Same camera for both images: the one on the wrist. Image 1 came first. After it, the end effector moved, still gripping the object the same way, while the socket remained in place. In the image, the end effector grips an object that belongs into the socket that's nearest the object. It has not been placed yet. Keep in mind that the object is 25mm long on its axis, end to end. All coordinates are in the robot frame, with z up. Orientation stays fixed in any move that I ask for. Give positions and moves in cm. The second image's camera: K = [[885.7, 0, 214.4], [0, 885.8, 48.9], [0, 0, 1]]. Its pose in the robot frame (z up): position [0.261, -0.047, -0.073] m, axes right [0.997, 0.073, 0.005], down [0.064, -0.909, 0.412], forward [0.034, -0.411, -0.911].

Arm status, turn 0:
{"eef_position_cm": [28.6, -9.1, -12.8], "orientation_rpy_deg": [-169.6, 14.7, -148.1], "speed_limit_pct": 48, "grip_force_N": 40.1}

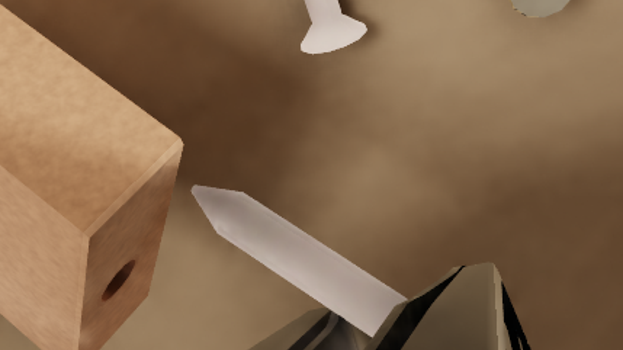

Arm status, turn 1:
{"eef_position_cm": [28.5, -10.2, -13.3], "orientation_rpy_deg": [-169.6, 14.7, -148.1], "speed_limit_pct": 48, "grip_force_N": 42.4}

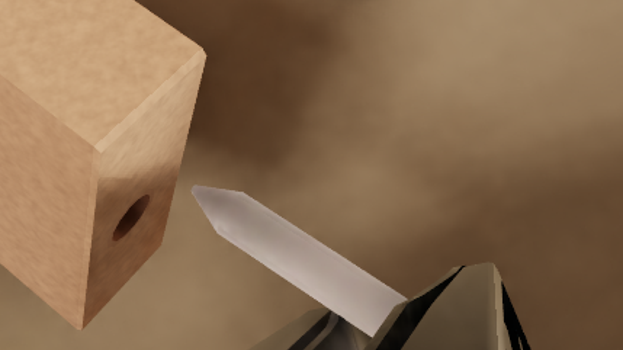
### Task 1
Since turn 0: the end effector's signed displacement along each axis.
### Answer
[-0.1, -1.1, -0.5]

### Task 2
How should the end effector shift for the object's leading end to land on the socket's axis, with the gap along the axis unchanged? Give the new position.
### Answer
[28.2, -10.4, -12.9]

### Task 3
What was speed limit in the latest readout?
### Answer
48%
